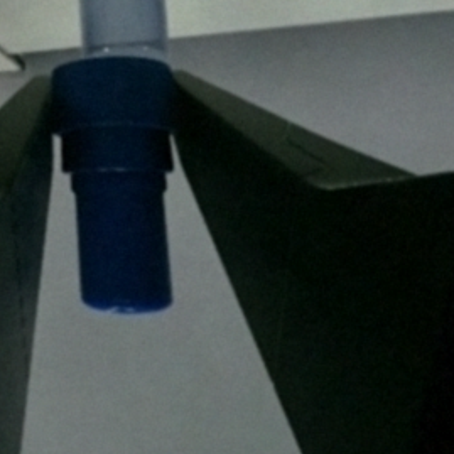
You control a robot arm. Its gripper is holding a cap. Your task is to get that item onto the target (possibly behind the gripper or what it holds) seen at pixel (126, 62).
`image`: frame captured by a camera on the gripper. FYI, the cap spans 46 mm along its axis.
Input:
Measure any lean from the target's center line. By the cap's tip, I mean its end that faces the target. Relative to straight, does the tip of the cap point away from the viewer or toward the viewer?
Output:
toward

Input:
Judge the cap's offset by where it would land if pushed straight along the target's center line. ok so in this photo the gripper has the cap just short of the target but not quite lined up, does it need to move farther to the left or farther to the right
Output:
farther to the right
